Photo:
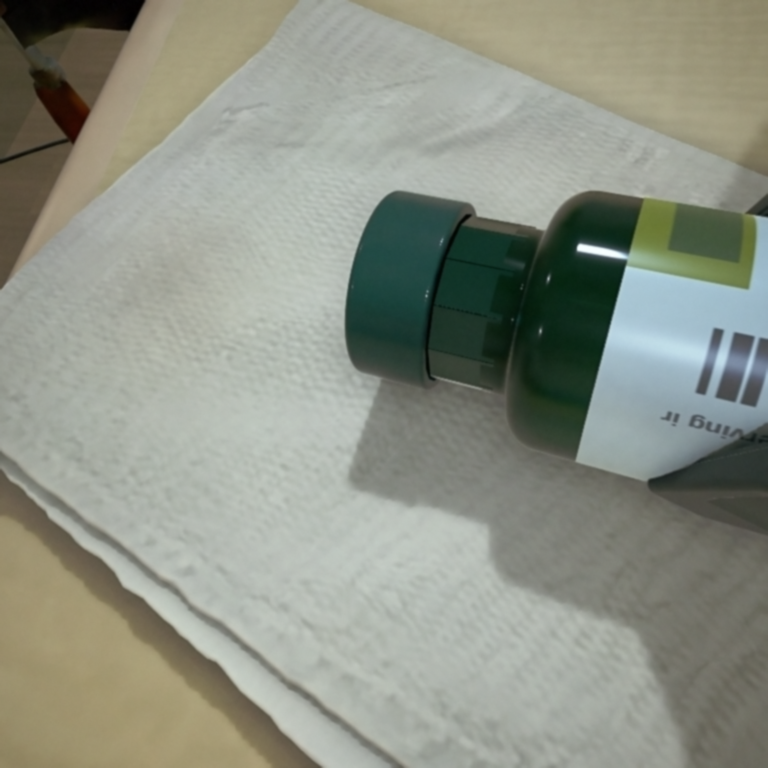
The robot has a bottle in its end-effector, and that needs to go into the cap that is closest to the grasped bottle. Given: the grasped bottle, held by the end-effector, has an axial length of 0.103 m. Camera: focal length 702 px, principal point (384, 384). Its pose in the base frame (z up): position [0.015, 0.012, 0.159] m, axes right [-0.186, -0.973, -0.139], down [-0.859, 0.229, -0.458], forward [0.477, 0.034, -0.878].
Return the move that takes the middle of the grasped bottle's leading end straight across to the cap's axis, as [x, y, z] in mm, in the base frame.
[1.0, -0.6, -1.9]

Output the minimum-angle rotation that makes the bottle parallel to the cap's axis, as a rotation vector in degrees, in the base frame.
[0, 0, 1]

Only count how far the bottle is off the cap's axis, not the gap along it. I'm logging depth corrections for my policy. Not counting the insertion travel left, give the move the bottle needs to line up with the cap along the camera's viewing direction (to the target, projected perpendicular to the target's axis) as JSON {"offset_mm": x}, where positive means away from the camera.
{"offset_mm": 2.3}
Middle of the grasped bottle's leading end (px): (455, 299)
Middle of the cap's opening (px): (452, 299)
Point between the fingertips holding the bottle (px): (706, 368)
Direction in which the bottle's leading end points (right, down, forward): [-0.93, -0.24, 0.28]
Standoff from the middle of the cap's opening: 1.1 mm
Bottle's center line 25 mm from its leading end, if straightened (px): (581, 326)
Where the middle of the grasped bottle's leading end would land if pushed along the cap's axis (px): (450, 298)
